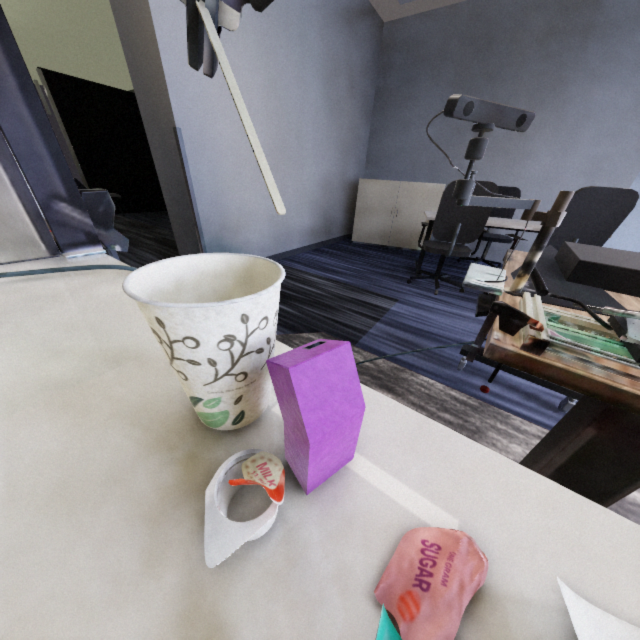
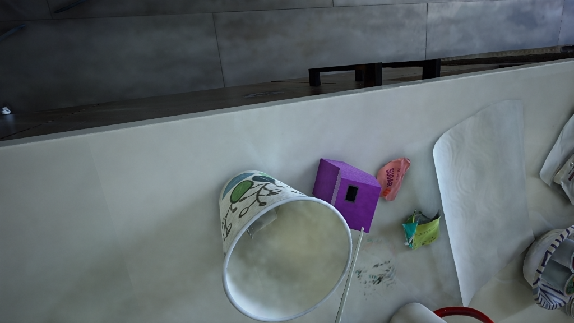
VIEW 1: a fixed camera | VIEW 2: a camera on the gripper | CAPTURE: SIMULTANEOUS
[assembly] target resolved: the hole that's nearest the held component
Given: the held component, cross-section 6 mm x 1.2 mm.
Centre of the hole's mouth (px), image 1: (314, 345)
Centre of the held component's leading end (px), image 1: (282, 214)
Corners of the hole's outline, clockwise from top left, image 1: (303, 347), (319, 341), (325, 342), (309, 348)
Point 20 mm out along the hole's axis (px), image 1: (306, 313)
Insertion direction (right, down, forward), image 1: [0.25, 0.96, 0.13]
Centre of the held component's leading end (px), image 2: (362, 231)
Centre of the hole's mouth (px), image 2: (351, 193)
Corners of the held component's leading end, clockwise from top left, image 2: (362, 226), (364, 226), (362, 236), (359, 236)
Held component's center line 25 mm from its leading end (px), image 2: (356, 250)
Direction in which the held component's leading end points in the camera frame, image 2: [0.33, -0.14, 0.93]
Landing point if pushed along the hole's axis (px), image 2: (351, 191)
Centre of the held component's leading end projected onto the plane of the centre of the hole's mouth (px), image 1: (316, 344)
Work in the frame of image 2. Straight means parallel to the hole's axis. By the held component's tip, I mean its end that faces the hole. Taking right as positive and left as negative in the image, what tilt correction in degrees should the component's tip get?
-10°
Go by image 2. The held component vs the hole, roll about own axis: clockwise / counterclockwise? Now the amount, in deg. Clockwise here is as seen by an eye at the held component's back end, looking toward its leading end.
Can't tell exactly from this view: somewhere between 4° clockwise and 29° counterclockwise. A closer look or another angle would help.
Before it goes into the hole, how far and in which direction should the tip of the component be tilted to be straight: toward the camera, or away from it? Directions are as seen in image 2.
5° toward the camera
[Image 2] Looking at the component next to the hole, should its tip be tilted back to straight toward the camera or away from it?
Its tip should be tilted back toward the camera.
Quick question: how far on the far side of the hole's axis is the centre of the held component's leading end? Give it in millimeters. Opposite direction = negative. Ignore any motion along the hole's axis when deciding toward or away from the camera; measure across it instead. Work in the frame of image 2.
-1.6
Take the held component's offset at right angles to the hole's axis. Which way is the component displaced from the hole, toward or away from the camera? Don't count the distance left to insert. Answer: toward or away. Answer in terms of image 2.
toward
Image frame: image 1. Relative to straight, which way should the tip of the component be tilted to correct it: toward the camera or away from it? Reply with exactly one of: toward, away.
away
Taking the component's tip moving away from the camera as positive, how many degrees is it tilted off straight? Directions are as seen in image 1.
-9°
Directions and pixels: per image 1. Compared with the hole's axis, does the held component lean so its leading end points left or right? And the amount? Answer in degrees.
6° right
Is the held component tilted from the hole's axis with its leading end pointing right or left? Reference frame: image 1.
Right
